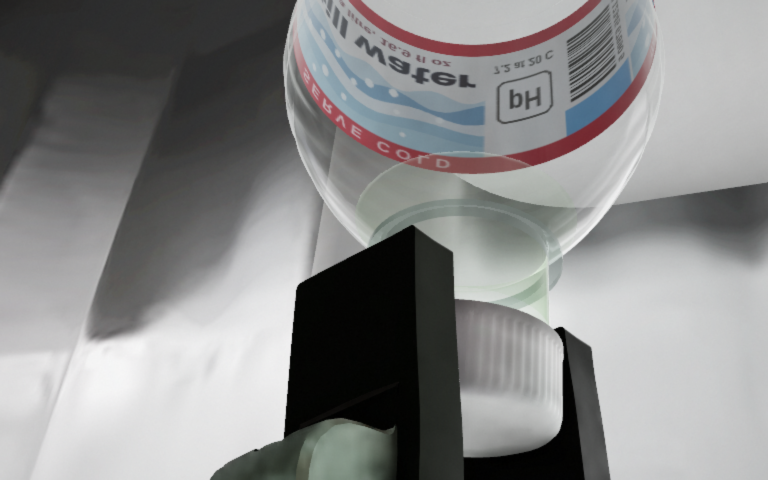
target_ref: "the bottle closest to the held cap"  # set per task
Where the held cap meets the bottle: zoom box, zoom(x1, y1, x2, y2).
zoom(220, 130, 570, 480)
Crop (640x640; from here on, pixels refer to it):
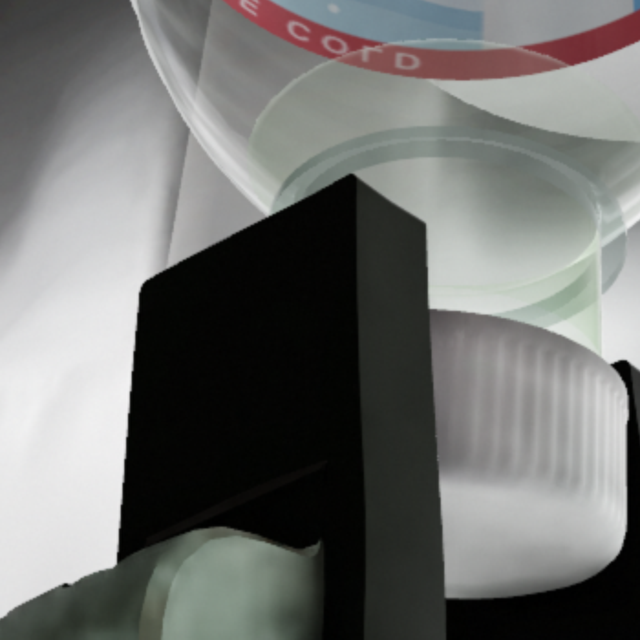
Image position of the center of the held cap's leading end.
[438, 396]
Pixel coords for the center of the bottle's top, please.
[444, 252]
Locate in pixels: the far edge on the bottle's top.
[440, 344]
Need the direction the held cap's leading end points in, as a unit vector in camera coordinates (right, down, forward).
[0.10, -0.85, 0.52]
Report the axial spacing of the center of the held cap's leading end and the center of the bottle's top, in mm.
12.5
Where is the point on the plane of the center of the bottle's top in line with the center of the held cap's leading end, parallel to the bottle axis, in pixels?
[444, 255]
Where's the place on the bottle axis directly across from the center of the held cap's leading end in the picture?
[438, 393]
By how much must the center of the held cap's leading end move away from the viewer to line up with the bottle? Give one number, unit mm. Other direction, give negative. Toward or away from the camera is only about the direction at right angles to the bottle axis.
-0.4
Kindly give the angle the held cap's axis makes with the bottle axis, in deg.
4.3
